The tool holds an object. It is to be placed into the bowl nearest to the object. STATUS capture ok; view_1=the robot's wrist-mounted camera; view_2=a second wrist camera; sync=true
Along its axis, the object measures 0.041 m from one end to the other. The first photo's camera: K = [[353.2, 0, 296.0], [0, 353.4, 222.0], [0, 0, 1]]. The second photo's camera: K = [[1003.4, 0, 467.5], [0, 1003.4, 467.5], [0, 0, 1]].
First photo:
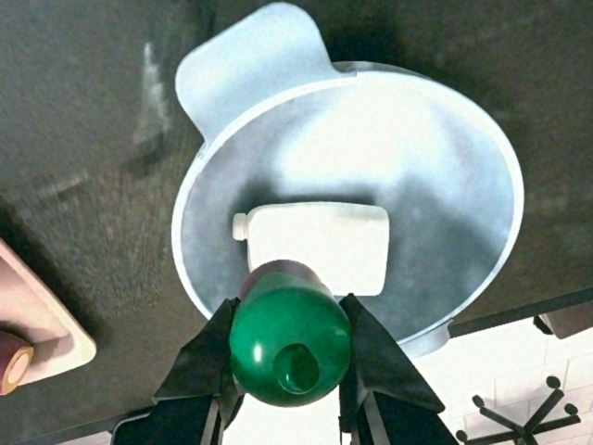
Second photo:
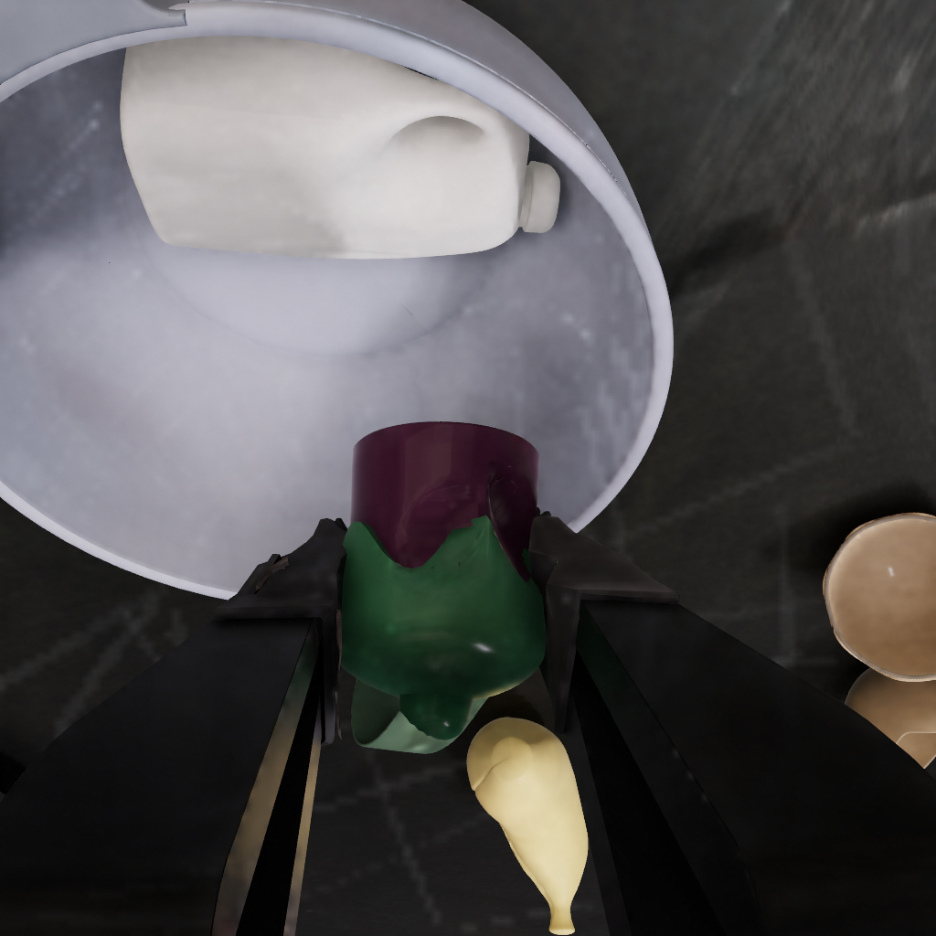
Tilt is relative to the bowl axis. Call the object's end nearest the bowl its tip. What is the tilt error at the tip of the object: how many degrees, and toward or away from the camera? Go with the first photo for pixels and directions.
23° away from the camera
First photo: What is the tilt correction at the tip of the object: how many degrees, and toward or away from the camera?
23° toward the camera
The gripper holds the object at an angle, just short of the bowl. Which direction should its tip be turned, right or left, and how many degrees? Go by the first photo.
Right, 6 degrees
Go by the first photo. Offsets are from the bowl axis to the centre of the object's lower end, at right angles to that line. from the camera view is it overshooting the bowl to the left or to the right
to the left
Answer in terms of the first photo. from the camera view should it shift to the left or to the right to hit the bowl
to the right
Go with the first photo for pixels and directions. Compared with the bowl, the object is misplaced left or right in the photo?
Left
